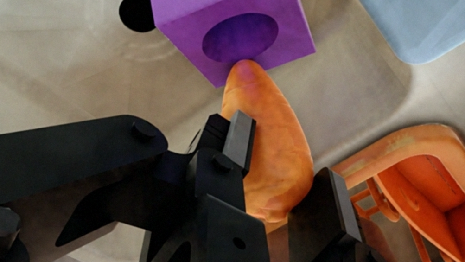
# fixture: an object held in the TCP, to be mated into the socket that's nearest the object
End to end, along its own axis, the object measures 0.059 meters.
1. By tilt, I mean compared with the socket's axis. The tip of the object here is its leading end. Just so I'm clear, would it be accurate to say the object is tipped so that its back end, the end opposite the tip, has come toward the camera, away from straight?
No

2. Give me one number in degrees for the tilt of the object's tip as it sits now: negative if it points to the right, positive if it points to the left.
-1.5°

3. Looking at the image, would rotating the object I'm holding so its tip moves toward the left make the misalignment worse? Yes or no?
No

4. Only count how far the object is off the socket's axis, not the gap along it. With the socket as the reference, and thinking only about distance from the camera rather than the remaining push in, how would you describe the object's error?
Further from the camera than the target

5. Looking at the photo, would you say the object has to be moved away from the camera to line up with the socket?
No
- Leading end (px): (244, 61)
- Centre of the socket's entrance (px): (240, 39)
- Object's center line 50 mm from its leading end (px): (272, 194)
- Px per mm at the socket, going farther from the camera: 1.7
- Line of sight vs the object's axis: 63.5 degrees
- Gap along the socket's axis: 0.3 mm
